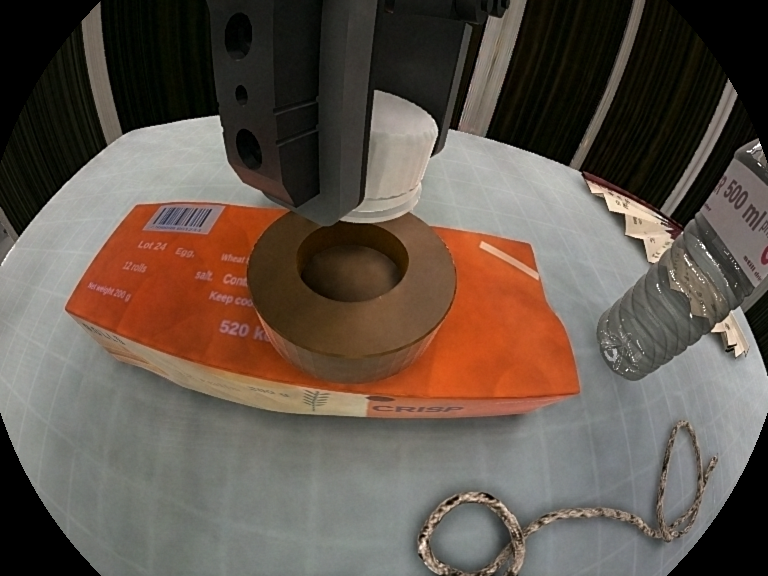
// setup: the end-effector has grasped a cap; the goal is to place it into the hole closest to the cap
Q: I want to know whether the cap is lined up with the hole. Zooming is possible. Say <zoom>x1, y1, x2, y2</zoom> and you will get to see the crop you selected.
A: <zoom>140, 50, 500, 410</zoom>
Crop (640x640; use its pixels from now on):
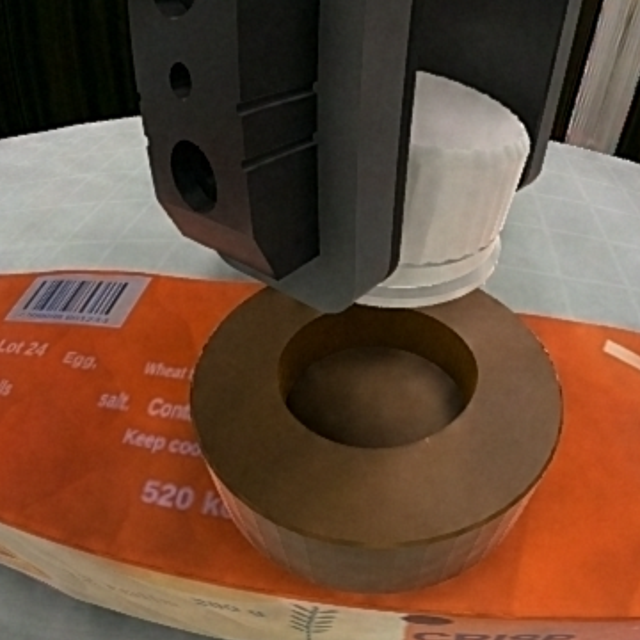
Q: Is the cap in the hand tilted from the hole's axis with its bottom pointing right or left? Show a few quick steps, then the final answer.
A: Bottom at (386,229)
10 mm back along its center line: (401,165)
If it were straight, that would be at (392,161)
The difference has a component of 9.7 px right
At about 8.27 px/mm, that's 9.7 / 8.27 = 1.2 mm
Its rear end leans asin(1.2 / 10) = 7° that way, so its bottom points left
=> left
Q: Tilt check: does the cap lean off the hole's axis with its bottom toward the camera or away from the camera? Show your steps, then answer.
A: Bottom at (386,229)
10 mm back along its center line: (401,165)
If it were straight, that would be at (392,161)
The difference has a component of 2.0 px toward the camera
At about 3.01 px/mm, that's 2.0 / 3.01 = 0.7 mm
Its rear end leans asin(0.7 / 10) = 4° that way, so its bottom points away from the camera
=> away
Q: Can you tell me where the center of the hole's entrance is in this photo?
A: (379,367)
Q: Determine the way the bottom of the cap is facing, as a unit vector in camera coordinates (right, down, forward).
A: [-0.25, 0.54, 0.80]
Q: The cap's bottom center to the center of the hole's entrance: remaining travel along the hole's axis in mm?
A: 26.3 mm
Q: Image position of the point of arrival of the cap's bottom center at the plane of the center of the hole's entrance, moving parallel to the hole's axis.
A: (375,366)
